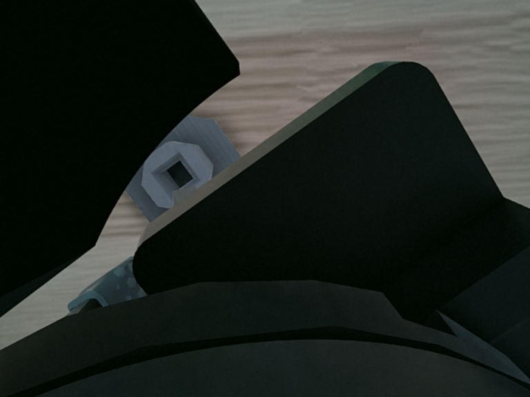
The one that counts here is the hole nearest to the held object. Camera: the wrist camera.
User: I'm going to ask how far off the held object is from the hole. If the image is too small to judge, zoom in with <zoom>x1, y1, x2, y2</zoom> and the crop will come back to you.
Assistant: <zoom>130, 120, 260, 250</zoom>
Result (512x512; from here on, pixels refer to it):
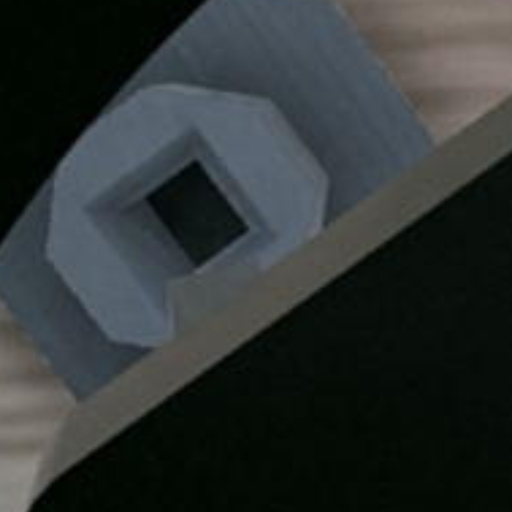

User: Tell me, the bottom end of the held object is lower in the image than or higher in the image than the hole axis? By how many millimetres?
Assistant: lower, 4.4 mm

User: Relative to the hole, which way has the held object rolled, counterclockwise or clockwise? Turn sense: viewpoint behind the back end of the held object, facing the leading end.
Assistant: clockwise

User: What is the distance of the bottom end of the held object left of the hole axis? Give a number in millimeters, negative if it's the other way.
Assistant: -6.7

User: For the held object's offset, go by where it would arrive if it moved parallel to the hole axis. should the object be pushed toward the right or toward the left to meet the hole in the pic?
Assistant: toward the left

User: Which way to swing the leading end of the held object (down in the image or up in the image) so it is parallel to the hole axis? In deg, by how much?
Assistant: Can't tell exactly from this view: somewhere between 18.0° up and 33.0° down. A closer look or another angle would help.

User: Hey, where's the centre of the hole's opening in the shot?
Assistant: (180, 223)

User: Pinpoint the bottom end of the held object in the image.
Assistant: (223, 303)

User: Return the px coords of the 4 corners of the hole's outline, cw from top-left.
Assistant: (89, 209), (193, 132), (271, 237), (168, 312)

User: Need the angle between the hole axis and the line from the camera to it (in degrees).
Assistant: 8.8°

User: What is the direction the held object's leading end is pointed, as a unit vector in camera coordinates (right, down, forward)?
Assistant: [-0.19, -0.35, 0.92]

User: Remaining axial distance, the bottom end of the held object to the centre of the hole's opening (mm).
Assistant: Unclear when looking along the axis: about 22 to 42 mm. A side view would settle it.

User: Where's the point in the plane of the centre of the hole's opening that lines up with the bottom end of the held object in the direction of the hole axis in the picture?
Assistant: (253, 270)
